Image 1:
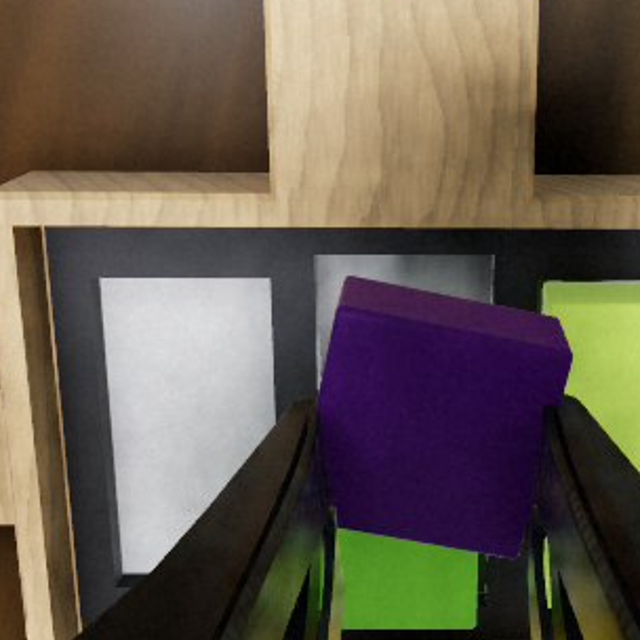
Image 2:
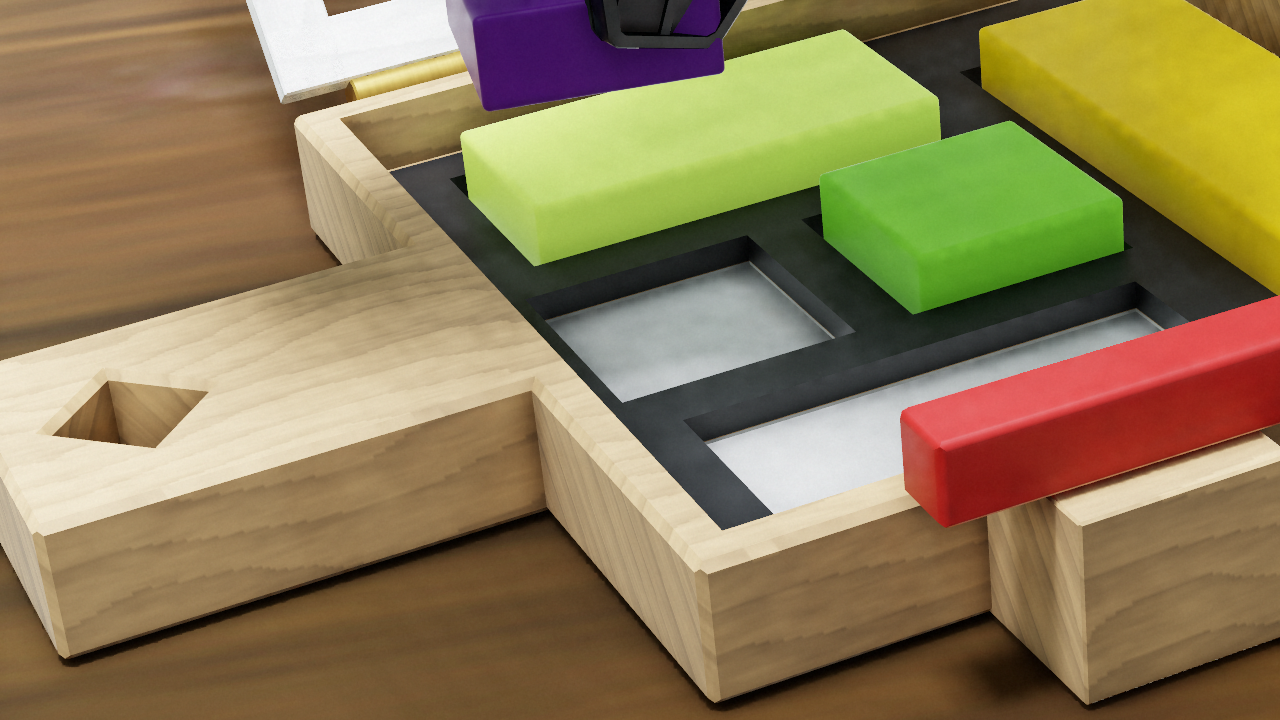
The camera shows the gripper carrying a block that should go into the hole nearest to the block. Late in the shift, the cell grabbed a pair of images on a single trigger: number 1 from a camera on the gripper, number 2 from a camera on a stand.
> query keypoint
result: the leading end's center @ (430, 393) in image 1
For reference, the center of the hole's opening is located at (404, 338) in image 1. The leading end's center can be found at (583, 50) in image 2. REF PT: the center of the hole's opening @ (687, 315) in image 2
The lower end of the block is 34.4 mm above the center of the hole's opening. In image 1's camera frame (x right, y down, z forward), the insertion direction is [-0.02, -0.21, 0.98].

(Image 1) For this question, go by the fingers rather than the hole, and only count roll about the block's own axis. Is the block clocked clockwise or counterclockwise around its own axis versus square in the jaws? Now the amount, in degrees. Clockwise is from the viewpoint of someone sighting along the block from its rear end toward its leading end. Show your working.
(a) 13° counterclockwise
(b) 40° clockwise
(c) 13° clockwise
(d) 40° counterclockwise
Across its leading end, its midline runs from (324, 373) to (534, 413)
Square in the fingers, that would run from (322, 396) to (537, 390)
So it's rolled about 13° clockwise
Final answer: c
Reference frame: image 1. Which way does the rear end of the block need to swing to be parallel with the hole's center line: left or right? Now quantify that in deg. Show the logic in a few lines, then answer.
Leading end at (430, 393)
10 mm back along its center line: (430, 435)
If it were straight, that would be at (429, 433)
The difference has a component of 1.3 px right
At about 8.69 px/mm, that's 1.3 / 8.69 = 0.1 mm
Its rear end leans asin(0.1 / 10) = 1° that way, so its leading end points left
Final answer: left, 1°
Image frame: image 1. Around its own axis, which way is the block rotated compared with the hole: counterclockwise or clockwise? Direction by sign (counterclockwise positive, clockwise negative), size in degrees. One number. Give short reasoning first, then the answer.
Across its leading end, its midline runs from (324, 373) to (534, 413)
Matched to the hole, that would run from (322, 394) to (537, 392)
So it's rolled about 12° clockwise
Final answer: -12
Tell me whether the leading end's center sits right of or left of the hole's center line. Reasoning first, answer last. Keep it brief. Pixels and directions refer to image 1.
Leading end at (430, 393), hole at (404, 338)
Gap along the axis ≈ 34.4 mm
Pushed straight in, it lands at (431, 297)
Its miss has a component of 25.1 px right
Scale that way ≈ 5.96 px/mm
Offset = 25.1 / 5.96 = 4.2 mm
Final answer: right
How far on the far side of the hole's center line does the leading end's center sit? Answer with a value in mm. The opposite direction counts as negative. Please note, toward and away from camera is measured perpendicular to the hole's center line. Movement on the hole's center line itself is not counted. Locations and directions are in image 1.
-7.6
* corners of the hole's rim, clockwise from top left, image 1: (313, 253), (494, 254), (491, 420), (317, 420)
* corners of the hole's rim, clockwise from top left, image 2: (523, 299), (747, 234), (857, 332), (621, 403)
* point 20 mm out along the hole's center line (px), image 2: (671, 162)
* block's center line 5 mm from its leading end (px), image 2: (579, 9)
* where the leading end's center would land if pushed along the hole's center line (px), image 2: (614, 316)
